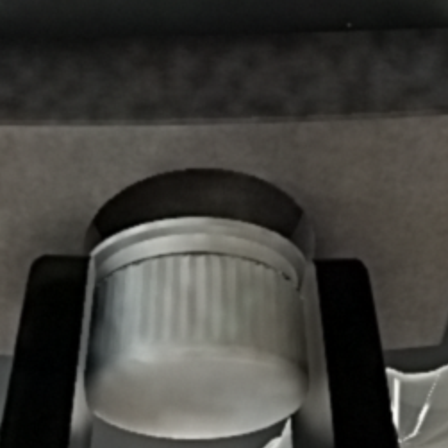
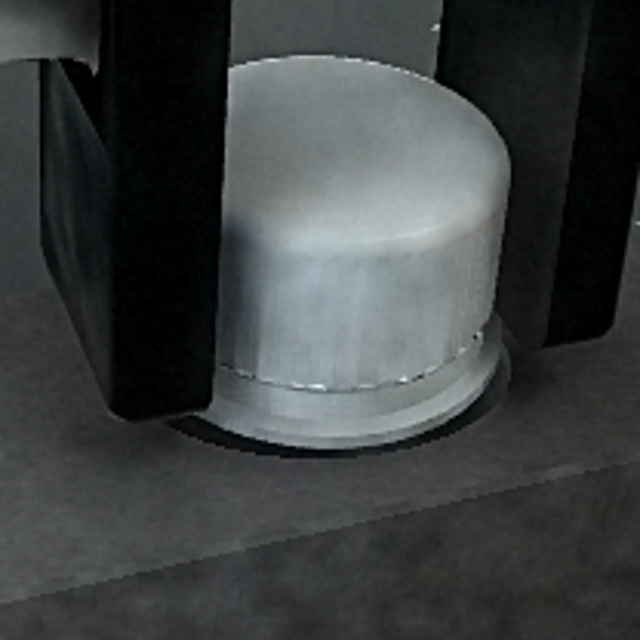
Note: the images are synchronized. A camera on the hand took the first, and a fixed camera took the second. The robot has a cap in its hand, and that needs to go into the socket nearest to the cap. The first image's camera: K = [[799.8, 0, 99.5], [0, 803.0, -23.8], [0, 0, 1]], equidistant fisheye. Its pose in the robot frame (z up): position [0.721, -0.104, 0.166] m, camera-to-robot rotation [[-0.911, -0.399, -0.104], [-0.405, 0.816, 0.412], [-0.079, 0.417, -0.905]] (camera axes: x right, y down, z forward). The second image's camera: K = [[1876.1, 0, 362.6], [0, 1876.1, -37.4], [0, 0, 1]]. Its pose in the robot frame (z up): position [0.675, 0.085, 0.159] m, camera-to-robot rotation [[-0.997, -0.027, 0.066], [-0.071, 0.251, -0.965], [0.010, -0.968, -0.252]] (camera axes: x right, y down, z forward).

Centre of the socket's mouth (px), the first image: (199, 258)
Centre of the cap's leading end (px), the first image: (195, 279)
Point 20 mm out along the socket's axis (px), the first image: (201, 389)
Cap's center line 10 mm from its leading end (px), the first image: (194, 352)
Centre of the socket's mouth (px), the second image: (318, 361)
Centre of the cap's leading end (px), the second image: (315, 328)
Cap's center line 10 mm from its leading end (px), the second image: (325, 215)
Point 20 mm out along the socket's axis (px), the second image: (320, 106)
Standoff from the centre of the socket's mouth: 3.0 mm
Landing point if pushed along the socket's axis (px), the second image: (315, 365)
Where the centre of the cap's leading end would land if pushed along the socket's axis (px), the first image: (194, 261)
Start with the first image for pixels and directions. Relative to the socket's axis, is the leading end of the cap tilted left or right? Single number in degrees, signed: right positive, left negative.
1
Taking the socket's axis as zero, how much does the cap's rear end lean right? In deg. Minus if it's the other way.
-1
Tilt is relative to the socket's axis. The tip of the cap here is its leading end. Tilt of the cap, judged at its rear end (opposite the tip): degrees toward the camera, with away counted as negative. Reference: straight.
-12°
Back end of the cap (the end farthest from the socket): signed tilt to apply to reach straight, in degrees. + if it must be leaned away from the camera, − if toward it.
-12°
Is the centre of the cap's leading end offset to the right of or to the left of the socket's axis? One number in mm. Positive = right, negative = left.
-0.5
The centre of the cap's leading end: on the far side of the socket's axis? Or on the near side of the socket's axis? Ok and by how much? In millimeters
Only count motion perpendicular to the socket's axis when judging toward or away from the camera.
0.6 mm to the far side
